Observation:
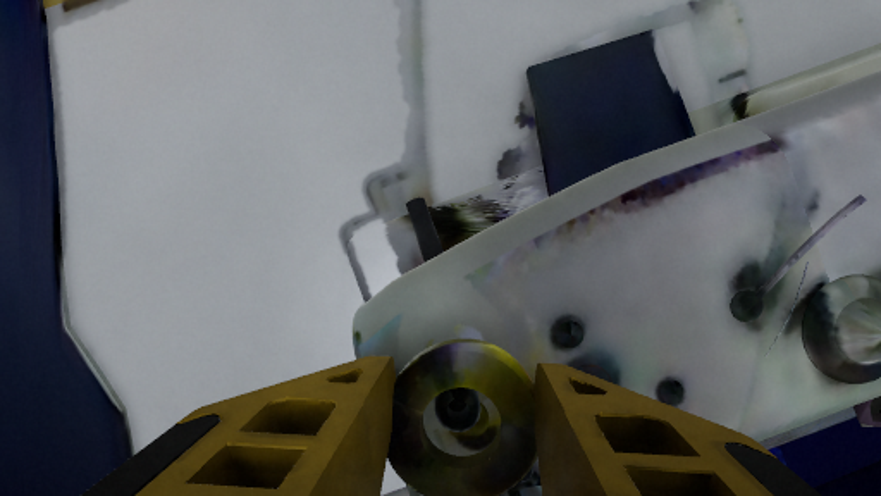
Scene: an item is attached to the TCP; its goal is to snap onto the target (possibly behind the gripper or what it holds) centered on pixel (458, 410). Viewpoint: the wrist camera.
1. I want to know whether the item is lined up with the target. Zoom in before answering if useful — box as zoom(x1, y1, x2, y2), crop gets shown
zoom(270, 206, 560, 496)
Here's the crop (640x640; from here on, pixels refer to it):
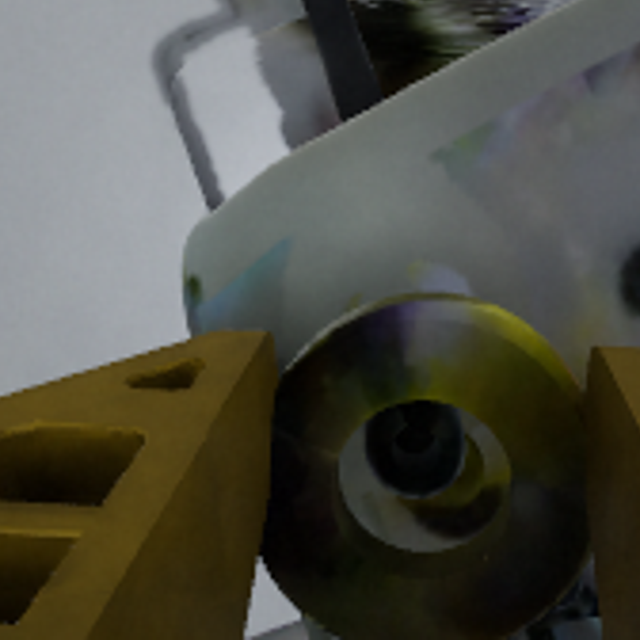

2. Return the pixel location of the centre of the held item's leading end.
(420, 463)

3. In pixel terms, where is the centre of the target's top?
(417, 450)

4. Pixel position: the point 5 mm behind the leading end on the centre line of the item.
(419, 487)

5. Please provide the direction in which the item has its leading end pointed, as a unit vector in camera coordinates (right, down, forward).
[0.07, -0.06, 1.00]

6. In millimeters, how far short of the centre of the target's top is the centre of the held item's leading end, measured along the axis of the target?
4.2 mm

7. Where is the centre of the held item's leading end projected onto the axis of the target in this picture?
(419, 466)

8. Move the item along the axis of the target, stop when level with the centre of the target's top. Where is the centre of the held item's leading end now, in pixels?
(418, 448)
